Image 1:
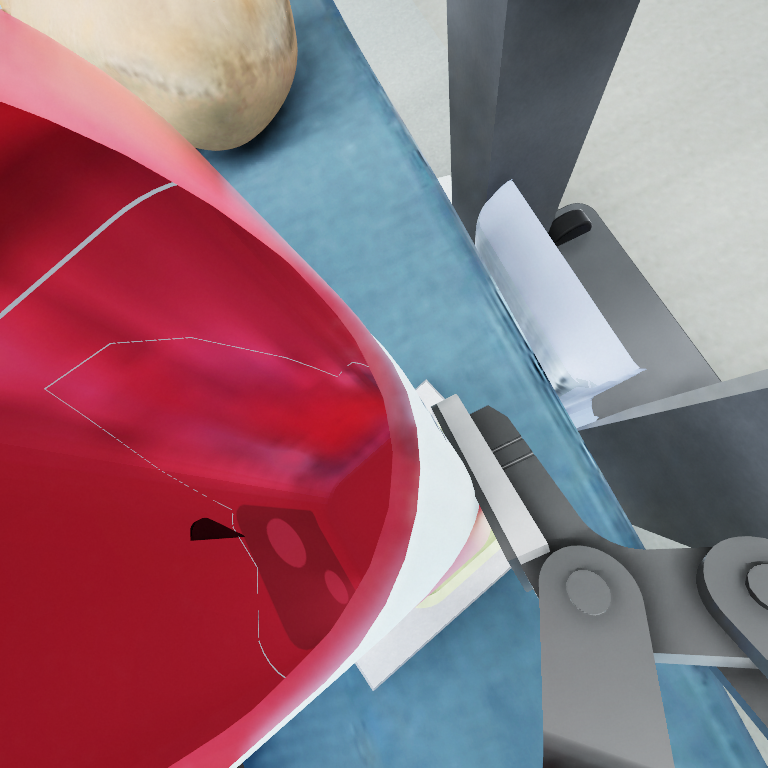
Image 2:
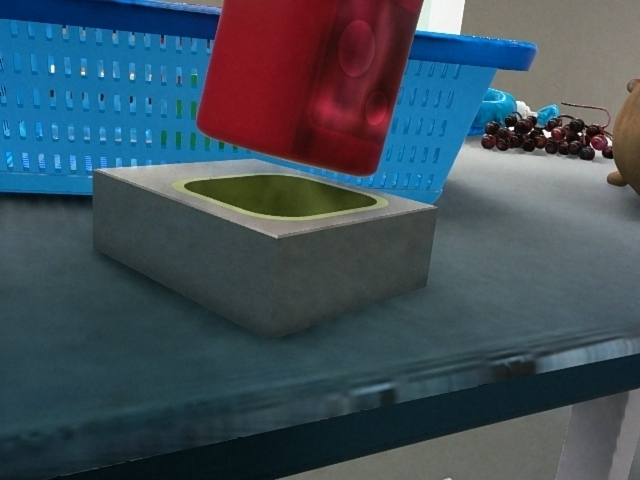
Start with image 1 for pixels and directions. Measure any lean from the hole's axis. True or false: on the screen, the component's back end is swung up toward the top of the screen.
True
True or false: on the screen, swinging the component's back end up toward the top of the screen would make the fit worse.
True
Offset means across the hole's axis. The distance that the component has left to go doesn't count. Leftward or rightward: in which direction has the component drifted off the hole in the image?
Leftward
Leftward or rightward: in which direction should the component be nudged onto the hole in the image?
Rightward
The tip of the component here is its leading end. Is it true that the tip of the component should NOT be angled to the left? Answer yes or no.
no
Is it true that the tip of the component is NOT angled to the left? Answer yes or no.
yes
